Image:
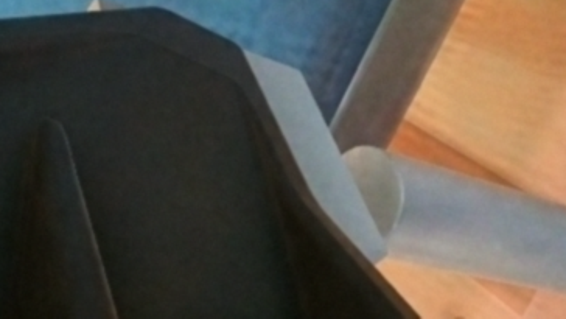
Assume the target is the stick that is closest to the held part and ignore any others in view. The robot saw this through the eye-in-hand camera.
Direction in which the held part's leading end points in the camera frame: [0.83, 0.29, 0.47]
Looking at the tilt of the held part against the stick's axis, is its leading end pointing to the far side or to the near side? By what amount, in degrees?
Near side, 1°
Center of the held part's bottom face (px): [267, 222]
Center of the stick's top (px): [358, 197]
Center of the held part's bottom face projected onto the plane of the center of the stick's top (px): [366, 243]
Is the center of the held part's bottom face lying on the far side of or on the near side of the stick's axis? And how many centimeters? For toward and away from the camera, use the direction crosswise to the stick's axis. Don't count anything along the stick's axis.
Near side, 0.3 cm
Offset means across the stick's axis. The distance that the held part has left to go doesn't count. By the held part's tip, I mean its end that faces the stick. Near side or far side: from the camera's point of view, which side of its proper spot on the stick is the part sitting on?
Near side
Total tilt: 2°
